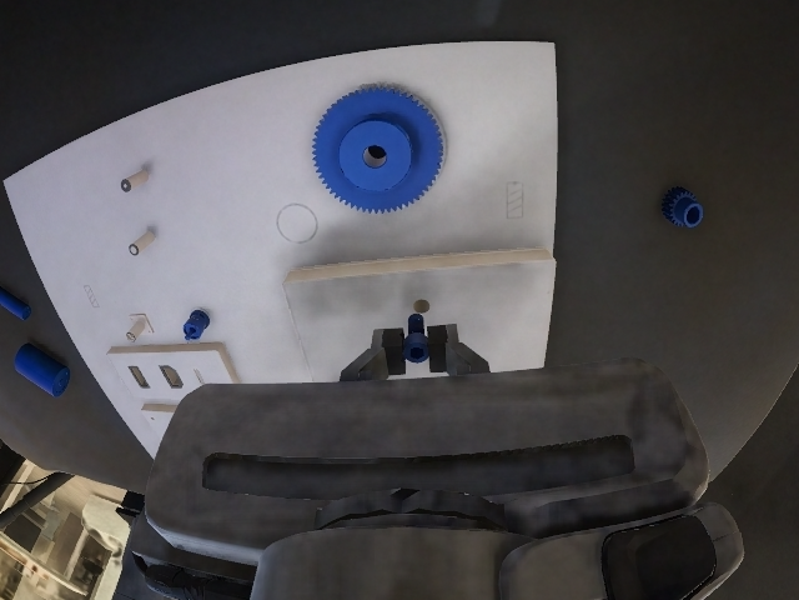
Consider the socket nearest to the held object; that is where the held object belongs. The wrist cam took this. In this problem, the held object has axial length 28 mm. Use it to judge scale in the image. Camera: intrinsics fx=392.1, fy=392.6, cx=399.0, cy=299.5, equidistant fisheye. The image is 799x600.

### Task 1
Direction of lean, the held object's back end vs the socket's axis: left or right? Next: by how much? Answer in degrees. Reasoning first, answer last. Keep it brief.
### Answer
Leading end at (415, 319)
20 mm back along its center line: (415, 342)
If it were straight, that would be at (416, 342)
The difference has a component of 0.6 px left
At about 2.04 px/mm, that's 0.6 / 2.04 = 0.3 mm
Its back end leans asin(0.3 / 20) = 1° that way, so its leading end points right
Answer: left, 1°
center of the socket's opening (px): (421, 306)
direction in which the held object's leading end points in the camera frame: [0.04, -0.54, 0.84]
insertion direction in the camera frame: [0.03, -0.53, 0.85]
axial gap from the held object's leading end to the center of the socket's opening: 9.7 mm
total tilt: 1°
